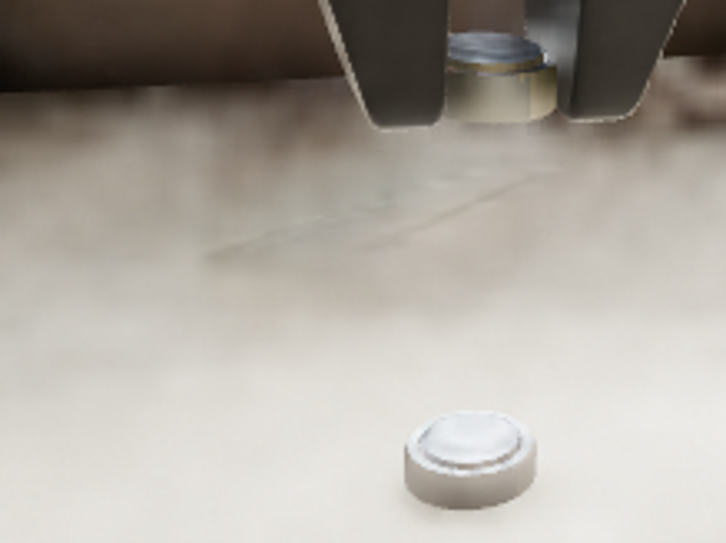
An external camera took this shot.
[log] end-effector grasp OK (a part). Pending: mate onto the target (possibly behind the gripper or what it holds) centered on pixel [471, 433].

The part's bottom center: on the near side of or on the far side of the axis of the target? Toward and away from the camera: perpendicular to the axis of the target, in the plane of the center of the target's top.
near side

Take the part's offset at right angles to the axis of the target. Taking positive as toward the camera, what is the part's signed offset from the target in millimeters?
+1.6 mm

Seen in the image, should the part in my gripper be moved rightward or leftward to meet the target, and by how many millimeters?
Leftward, 0.9 mm

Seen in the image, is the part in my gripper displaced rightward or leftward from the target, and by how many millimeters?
Rightward, 0.9 mm
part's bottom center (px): (486, 101)
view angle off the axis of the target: 58.0 deg

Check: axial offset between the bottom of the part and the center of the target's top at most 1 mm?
no
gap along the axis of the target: 2.48 cm
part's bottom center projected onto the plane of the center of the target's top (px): (485, 445)
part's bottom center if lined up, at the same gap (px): (470, 91)
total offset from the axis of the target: 0.19 cm
